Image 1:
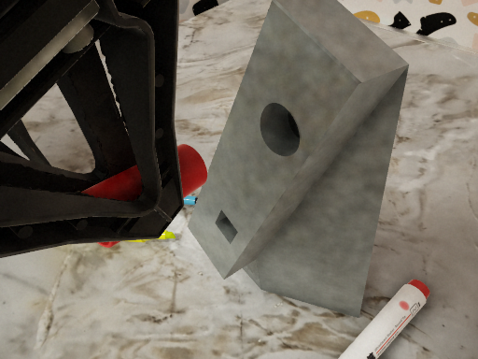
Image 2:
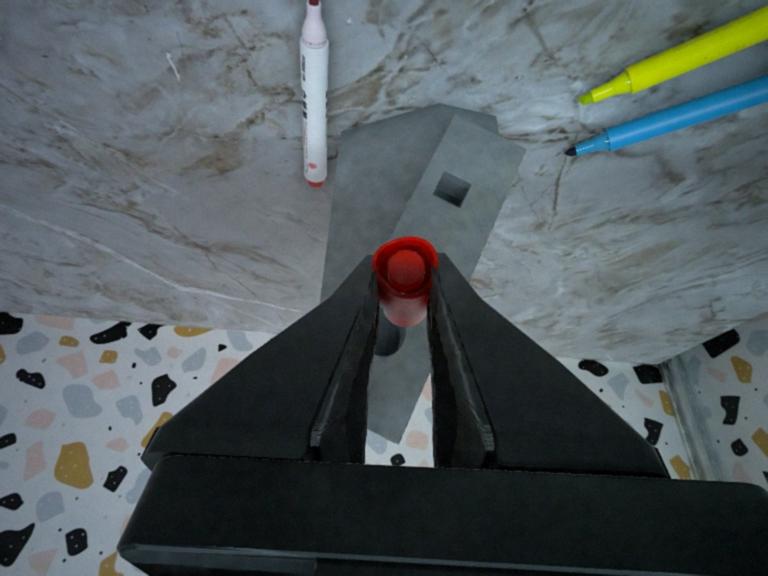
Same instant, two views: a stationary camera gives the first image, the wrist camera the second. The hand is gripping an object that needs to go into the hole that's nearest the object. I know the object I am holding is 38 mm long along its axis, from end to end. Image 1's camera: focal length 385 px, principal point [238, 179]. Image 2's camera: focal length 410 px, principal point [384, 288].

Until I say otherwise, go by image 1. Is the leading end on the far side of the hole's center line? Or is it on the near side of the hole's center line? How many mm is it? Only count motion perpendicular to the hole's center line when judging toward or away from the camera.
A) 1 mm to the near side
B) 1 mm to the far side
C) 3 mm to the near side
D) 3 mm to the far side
D
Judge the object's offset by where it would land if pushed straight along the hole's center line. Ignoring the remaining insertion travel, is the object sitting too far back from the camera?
Yes.
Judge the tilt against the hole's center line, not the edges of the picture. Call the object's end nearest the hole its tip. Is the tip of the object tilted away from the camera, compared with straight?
Yes
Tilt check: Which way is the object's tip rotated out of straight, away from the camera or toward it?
The tip is rotated 8° away from the camera.
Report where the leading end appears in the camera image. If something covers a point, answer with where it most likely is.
[190, 165]
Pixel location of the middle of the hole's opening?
[278, 130]
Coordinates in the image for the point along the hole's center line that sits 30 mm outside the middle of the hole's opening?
[215, 157]
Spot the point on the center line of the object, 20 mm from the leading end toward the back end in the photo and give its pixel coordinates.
[143, 192]
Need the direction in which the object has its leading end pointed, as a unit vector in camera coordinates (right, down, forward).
[0.64, -0.44, 0.63]
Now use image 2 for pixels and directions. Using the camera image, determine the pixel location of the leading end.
[405, 304]
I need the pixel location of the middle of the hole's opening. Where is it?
[382, 331]
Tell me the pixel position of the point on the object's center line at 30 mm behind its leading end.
[405, 275]
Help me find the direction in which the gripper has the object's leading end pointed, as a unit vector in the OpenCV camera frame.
[0.05, 0.31, 0.95]
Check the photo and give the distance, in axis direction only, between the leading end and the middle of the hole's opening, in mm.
38 mm
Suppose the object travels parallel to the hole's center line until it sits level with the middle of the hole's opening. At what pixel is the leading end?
[389, 327]
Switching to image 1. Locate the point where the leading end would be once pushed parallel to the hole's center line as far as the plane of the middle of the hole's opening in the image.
[272, 131]
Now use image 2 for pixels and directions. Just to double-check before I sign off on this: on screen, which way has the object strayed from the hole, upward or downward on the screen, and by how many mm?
Upward, 2 mm
